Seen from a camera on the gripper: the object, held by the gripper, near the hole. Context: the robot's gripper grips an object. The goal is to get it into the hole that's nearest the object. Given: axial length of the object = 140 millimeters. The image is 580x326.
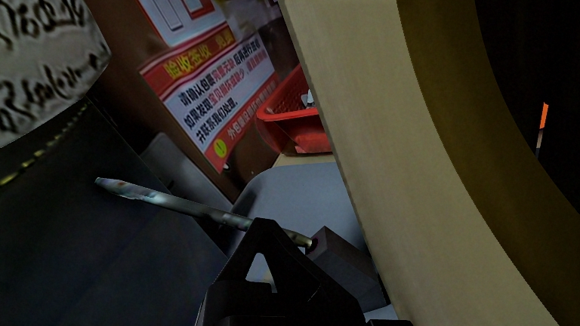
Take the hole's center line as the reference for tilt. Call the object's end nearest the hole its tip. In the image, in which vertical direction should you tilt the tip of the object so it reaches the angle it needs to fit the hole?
Down
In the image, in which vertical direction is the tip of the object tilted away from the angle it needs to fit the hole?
Up
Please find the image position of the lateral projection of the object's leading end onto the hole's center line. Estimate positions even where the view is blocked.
(308, 241)
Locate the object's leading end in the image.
(310, 243)
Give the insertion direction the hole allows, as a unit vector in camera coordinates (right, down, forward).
[0.78, 0.58, 0.24]
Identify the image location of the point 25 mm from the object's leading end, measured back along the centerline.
(275, 233)
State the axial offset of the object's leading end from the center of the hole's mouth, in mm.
4 mm
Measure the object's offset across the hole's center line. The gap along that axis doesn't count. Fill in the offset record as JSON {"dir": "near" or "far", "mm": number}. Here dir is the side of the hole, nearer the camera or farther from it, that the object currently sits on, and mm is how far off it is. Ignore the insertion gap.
{"dir": "near", "mm": 3}
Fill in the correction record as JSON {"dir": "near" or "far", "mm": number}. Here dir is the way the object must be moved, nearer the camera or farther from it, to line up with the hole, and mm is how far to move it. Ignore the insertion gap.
{"dir": "far", "mm": 3}
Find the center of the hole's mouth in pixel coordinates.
(313, 244)
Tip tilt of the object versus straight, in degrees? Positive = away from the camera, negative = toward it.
-11°
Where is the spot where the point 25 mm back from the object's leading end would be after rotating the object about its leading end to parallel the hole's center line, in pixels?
(281, 223)
